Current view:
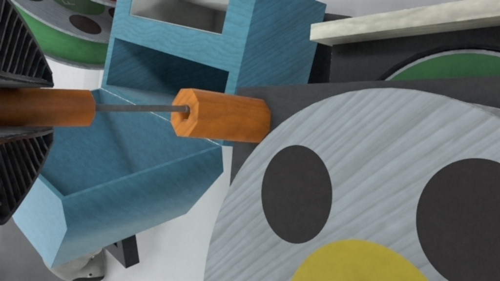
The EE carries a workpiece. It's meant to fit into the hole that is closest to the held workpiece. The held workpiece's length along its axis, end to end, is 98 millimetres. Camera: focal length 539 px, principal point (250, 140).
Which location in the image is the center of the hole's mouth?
(184, 112)

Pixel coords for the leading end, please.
(189, 108)

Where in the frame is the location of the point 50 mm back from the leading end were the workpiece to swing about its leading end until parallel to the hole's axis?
(83, 95)

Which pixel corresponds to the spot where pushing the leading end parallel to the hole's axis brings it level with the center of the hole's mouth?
(191, 108)

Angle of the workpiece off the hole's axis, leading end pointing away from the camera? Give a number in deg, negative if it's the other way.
1

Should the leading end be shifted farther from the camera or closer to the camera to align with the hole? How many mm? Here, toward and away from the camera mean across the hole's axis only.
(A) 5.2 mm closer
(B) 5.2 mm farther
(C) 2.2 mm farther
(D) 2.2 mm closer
B

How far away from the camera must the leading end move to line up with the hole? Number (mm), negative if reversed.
5.2

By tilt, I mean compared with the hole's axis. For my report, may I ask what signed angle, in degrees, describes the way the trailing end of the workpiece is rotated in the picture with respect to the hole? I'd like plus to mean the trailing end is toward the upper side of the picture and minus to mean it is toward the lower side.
-6°

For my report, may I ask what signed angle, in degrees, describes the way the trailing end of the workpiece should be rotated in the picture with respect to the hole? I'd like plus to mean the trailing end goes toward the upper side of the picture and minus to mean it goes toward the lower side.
+6°
